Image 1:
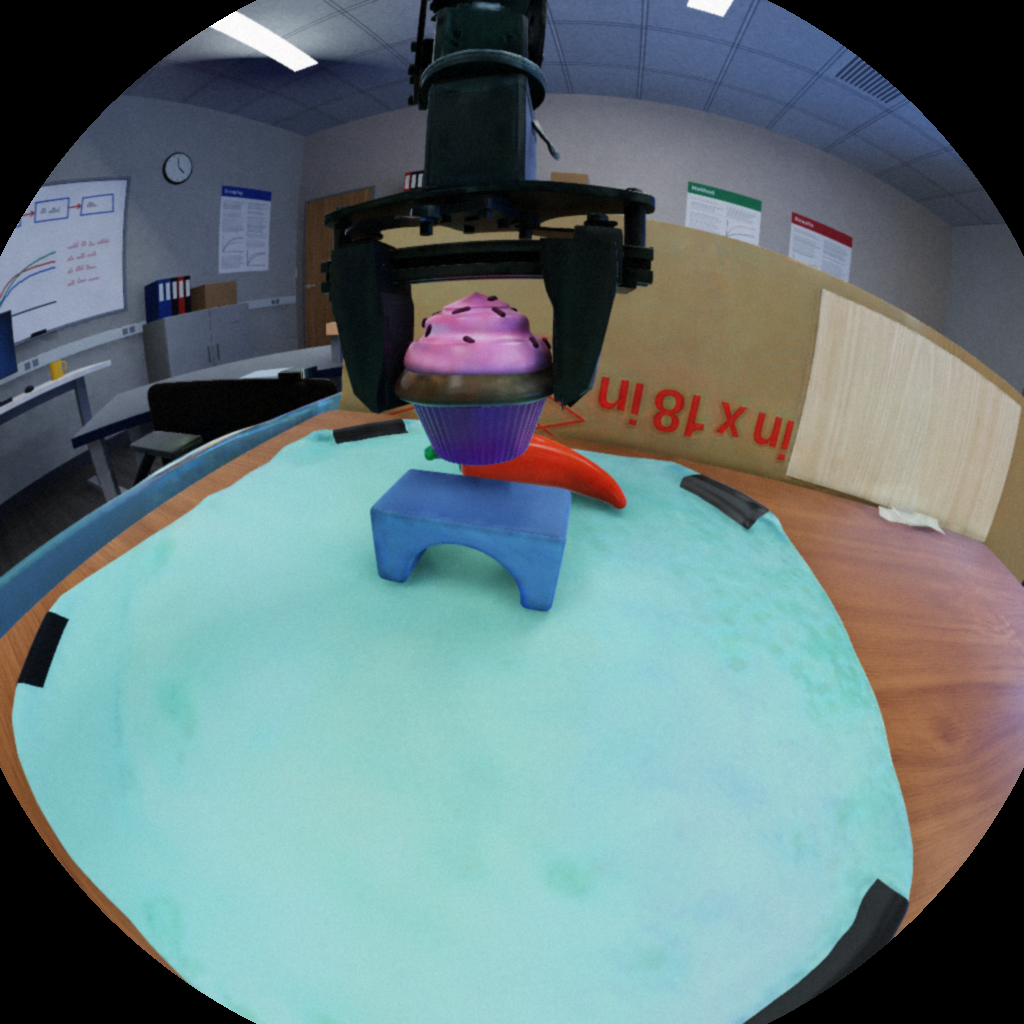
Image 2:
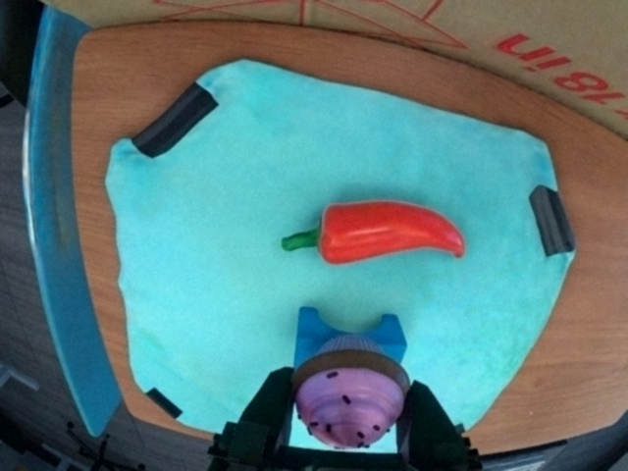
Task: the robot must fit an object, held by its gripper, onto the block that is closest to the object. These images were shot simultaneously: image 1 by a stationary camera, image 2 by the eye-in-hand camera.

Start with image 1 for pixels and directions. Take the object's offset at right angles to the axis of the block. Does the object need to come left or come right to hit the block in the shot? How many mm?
Left, 1.1 mm

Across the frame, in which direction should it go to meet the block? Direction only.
left

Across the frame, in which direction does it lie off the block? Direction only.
right

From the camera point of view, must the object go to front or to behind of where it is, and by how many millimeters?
To front, 14.7 mm

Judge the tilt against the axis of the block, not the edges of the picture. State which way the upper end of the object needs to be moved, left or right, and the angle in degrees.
Right, 4 degrees
